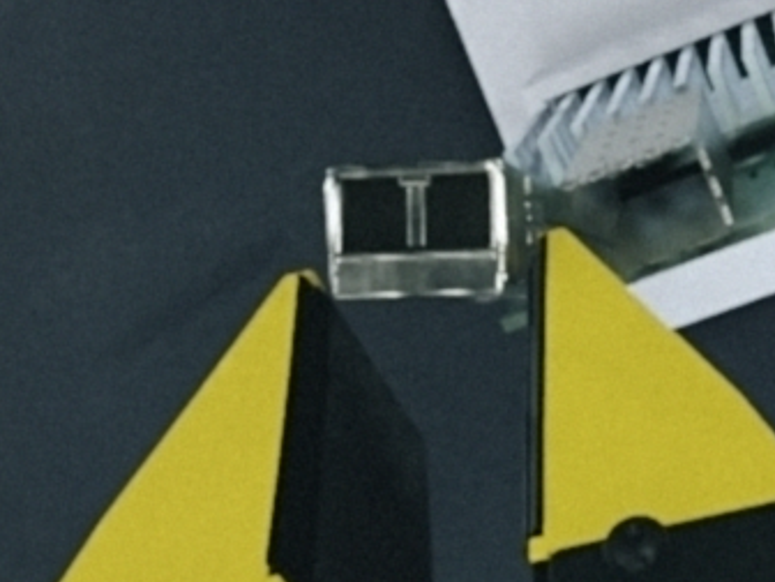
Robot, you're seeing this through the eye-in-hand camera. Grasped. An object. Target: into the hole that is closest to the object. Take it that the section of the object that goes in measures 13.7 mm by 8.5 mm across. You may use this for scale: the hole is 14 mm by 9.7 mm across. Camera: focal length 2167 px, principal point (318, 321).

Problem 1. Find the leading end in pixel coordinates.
(550, 258)
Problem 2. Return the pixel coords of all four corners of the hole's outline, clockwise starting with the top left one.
(559, 193), (692, 141), (729, 232), (596, 283)
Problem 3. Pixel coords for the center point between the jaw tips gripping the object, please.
(452, 324)
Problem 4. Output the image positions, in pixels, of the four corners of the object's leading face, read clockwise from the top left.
(481, 218), (618, 213), (620, 299), (483, 303)
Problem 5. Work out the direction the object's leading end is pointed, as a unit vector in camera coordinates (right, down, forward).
[0.28, 0.02, 0.96]
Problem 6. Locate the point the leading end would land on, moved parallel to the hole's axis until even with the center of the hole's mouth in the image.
(553, 251)
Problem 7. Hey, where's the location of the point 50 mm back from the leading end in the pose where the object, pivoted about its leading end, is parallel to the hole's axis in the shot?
(495, 379)
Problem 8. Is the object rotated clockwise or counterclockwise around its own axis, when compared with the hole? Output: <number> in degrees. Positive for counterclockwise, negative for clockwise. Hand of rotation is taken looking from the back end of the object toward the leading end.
-19
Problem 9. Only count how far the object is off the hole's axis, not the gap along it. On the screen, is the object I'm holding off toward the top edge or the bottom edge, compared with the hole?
bottom
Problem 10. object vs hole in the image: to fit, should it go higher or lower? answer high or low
high
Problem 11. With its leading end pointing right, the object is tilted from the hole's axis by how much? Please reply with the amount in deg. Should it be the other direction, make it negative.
+6
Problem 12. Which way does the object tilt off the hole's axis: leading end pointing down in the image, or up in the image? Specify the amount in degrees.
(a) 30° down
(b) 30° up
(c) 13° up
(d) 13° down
d
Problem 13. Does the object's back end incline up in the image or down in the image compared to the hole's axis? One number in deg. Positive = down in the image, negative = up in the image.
-13
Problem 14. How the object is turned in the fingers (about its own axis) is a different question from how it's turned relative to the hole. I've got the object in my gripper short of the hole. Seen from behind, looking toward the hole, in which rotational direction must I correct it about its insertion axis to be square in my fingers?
Counter-clockwise
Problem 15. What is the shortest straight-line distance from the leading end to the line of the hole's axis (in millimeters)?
9.9 mm
